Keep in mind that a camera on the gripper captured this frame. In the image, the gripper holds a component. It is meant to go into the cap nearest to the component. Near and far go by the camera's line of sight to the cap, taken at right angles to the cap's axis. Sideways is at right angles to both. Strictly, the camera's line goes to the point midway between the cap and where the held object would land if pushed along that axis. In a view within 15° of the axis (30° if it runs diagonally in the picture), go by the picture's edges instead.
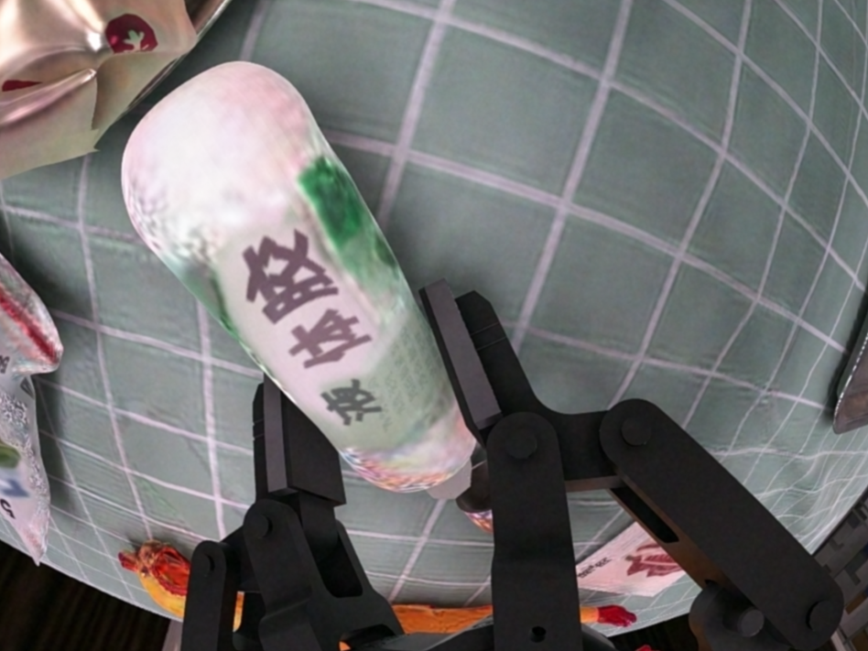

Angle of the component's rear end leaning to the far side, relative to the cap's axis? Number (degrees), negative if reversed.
-9

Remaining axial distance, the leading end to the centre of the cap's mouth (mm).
13 mm

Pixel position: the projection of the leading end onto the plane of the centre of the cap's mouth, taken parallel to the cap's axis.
[465, 495]

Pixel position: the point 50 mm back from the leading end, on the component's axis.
[367, 374]

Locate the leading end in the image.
[449, 474]

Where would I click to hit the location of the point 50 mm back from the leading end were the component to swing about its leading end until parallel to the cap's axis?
[365, 355]

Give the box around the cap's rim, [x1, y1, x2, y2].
[459, 463, 512, 509]

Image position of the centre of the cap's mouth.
[485, 485]

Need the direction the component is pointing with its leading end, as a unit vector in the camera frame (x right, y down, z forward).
[0.41, 0.72, 0.56]
